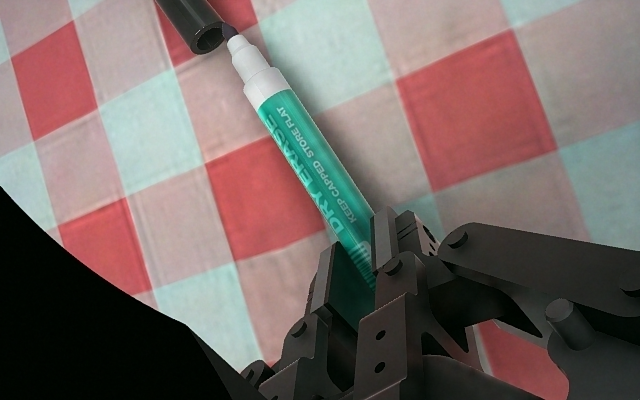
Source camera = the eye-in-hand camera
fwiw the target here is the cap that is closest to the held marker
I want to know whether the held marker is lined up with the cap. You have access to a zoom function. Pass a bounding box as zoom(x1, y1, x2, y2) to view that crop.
zoom(170, 0, 290, 120)
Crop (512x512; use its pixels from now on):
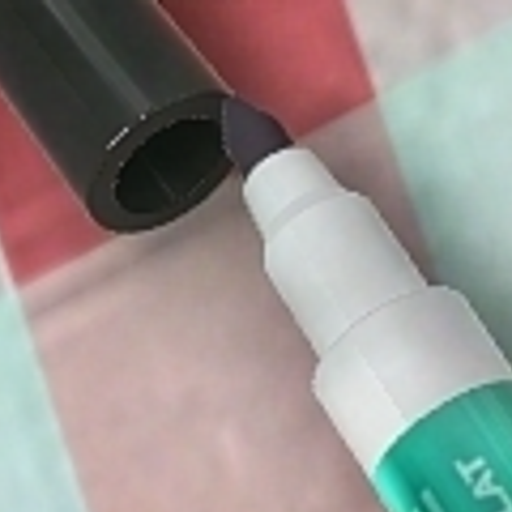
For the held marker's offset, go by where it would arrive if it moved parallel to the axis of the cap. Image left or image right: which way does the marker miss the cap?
Image right
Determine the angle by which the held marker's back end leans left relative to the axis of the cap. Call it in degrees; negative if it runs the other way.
4
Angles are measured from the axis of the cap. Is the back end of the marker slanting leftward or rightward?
It slants leftward.
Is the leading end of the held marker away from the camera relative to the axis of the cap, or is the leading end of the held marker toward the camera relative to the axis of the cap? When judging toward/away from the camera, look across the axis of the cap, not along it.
Toward
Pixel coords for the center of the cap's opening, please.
[170, 166]
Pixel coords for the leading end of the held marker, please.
[228, 99]
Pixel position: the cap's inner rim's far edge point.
[191, 192]
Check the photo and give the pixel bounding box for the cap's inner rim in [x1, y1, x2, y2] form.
[115, 118, 223, 213]
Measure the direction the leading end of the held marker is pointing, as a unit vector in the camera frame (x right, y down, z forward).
[-0.53, -0.83, 0.18]
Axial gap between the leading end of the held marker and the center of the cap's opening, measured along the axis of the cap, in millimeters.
0.9 mm
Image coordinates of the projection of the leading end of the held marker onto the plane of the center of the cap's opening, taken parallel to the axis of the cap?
[222, 92]
